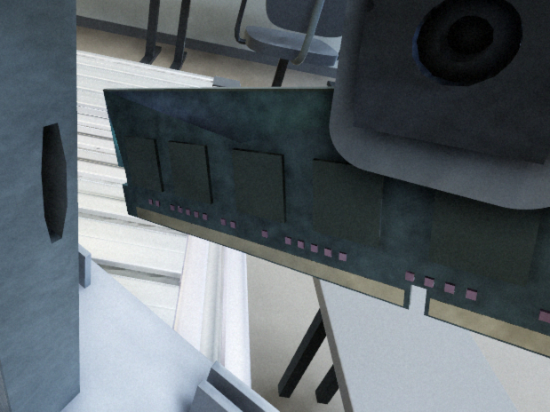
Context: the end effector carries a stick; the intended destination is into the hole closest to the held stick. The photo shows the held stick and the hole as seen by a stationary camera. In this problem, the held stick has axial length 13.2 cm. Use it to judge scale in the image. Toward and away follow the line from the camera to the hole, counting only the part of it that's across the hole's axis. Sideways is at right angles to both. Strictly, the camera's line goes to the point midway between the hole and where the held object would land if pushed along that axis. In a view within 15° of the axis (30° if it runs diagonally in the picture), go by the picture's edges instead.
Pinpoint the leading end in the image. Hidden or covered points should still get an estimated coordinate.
(118, 154)
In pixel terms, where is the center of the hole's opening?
(55, 188)
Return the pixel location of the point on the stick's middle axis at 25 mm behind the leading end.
(201, 169)
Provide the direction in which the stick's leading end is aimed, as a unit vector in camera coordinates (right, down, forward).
[-0.78, -0.12, 0.61]
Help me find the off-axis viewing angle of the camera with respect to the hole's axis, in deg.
48
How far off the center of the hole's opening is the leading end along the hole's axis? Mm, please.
8.3 mm
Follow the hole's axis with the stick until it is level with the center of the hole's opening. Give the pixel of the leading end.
(94, 140)
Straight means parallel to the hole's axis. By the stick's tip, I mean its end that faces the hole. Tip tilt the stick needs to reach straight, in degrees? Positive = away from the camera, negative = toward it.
-18°
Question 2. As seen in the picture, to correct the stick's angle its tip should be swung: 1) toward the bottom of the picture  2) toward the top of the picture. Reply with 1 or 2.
2
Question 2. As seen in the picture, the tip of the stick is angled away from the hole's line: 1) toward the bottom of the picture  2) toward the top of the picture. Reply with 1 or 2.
1
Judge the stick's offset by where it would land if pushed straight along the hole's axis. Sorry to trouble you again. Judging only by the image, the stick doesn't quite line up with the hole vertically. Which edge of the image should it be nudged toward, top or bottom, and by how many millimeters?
Bottom, 14.4 mm
